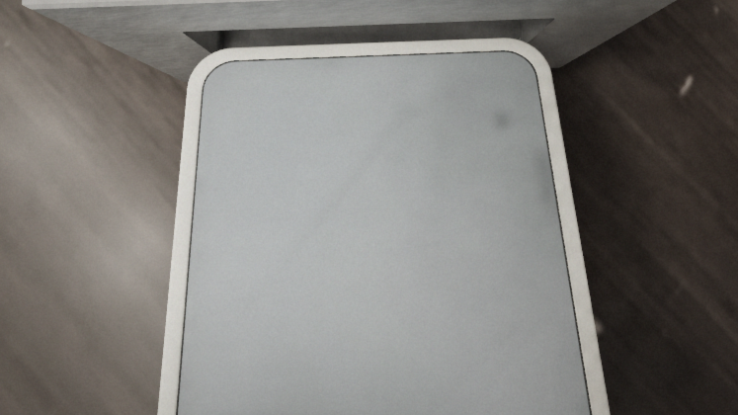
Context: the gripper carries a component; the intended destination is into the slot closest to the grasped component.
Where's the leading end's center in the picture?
(370,66)

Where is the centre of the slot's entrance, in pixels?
(370,41)

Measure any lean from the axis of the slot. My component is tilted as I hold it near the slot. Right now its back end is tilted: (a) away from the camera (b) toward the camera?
b

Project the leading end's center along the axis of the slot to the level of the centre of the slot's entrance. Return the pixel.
(369,41)

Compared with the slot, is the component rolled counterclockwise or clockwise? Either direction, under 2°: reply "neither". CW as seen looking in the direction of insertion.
neither

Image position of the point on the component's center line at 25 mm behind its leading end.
(374,180)

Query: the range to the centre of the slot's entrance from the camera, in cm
11.2 cm

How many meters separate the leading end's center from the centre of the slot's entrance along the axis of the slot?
0.005 m
